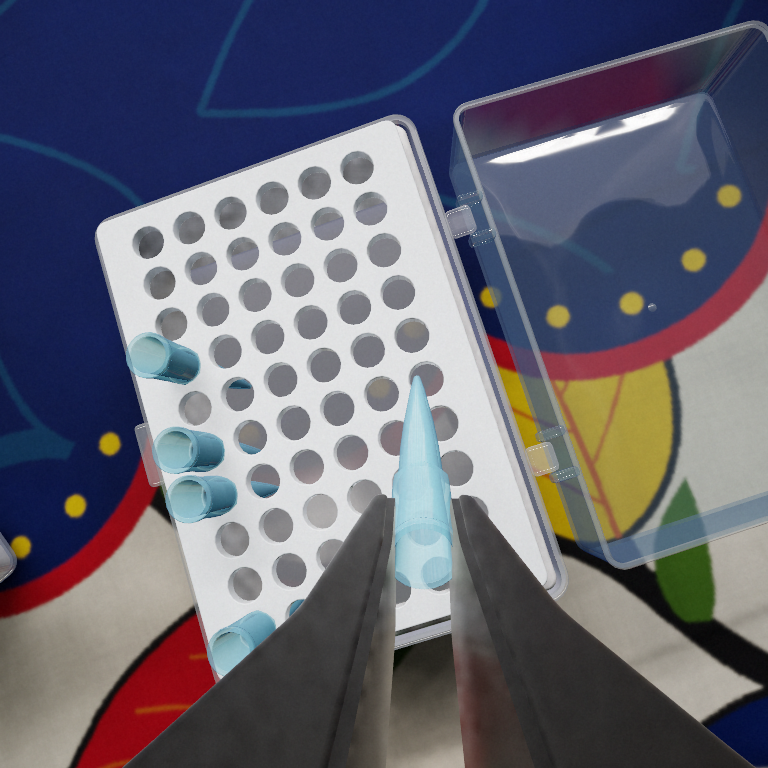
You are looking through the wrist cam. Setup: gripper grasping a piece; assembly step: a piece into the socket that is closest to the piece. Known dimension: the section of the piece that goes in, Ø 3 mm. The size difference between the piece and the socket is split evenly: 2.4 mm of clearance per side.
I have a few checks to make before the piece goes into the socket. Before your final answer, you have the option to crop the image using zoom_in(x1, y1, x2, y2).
zoom_in(320, 280, 490, 450)
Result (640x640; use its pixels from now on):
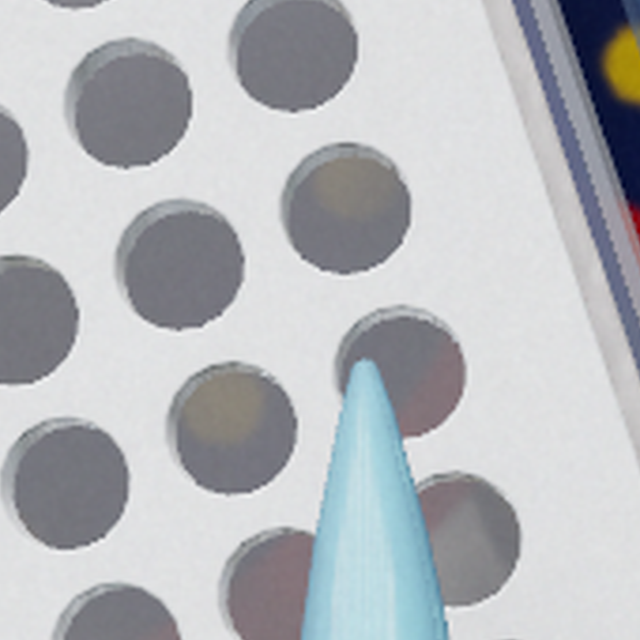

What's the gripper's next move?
Swing the piece's top 4.8° left and 24.7° up in the image, pivoting on its leading end. Then guide it straight in.
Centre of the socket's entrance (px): (400, 373)
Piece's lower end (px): (365, 372)
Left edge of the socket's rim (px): (333, 374)
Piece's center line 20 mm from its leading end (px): (369, 497)
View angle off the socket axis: 7.5°
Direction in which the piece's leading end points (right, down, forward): [0.03, -0.32, 0.95]

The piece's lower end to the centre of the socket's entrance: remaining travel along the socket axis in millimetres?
Can't tell exactly when looking along the axis: roughly 7 to 26 mm. A look from the side would settle it.
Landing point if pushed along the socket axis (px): (377, 389)
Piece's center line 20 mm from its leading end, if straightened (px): (332, 328)
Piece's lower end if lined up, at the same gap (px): (388, 355)
